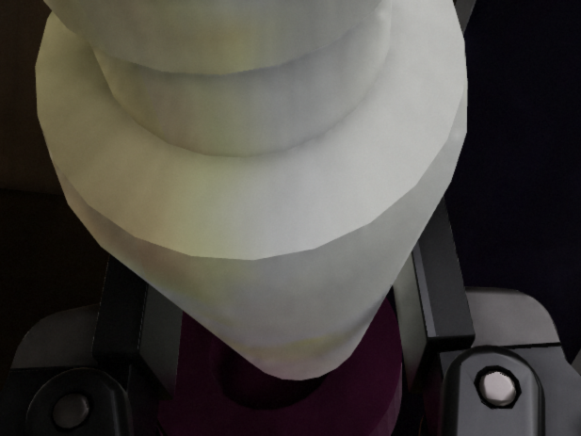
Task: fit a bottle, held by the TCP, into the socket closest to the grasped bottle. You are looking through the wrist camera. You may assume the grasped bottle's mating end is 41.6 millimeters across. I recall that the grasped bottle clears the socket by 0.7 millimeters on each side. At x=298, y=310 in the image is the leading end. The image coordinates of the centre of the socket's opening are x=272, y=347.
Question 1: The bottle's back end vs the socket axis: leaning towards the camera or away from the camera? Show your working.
If it were straight, the bottle would be seen about 31° from end-on
It's seen about 10° from end-on
Its back end leans 31 - 10 = 21° towards the camera, so its leading end points away from the camera
Final answer: Towards
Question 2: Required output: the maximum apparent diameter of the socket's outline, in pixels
132
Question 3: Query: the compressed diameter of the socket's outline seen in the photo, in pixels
114
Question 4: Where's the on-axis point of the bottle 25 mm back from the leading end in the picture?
x=295, y=294
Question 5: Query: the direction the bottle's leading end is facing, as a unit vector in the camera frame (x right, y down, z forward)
[0.03, 0.31, 0.95]
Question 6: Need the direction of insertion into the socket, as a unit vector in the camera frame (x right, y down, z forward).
[0.14, 0.62, 0.77]
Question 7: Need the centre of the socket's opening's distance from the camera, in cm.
19.6 cm
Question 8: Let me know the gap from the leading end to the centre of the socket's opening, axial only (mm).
21.2
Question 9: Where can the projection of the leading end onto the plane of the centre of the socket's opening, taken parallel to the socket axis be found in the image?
x=307, y=342
